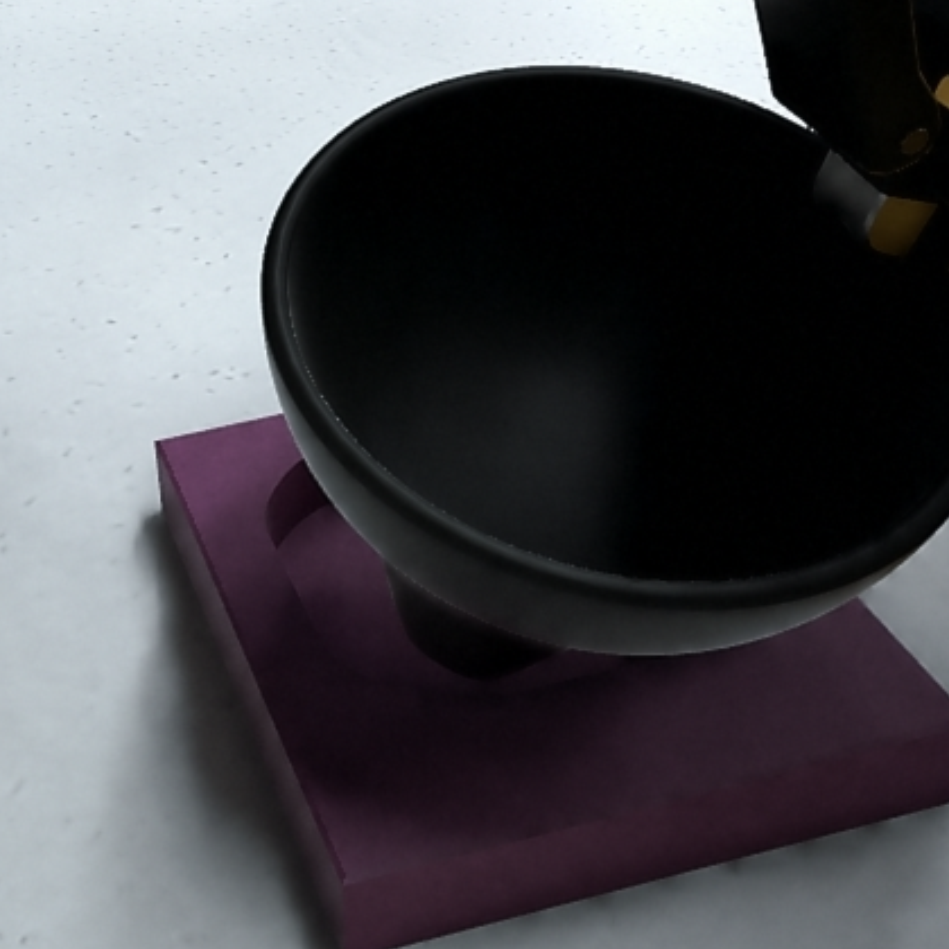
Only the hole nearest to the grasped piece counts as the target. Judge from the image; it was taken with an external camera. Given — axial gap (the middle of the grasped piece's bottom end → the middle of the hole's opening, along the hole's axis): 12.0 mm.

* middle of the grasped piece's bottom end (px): (548, 503)
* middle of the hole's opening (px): (486, 538)
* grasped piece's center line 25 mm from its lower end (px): (574, 427)
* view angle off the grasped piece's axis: 37 deg
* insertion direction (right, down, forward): [0.11, 0.84, 0.53]
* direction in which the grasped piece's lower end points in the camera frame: [0.01, 0.66, 0.75]
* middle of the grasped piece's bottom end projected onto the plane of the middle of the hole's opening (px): (545, 549)
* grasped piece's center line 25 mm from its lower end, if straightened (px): (553, 401)
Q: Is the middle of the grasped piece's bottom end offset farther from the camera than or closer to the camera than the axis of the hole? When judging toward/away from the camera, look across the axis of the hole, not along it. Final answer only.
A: closer
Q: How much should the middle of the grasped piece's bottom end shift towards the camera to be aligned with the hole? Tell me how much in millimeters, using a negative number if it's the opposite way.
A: -2
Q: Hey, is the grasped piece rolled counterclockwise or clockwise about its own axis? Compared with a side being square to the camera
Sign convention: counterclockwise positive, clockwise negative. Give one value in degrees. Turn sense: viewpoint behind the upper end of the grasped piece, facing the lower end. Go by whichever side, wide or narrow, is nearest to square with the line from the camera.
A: 34
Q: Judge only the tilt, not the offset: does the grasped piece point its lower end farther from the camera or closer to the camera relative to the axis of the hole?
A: farther
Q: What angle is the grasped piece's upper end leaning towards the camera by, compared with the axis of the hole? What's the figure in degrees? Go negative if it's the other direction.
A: 15
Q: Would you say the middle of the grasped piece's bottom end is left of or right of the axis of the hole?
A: right
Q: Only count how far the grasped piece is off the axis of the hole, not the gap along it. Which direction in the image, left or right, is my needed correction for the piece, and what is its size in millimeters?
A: Left, 12 mm
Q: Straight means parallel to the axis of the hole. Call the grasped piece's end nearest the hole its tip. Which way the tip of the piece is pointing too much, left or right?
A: It points too much to the left.
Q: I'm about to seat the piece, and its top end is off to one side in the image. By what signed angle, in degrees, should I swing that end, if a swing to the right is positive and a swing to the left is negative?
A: -9°
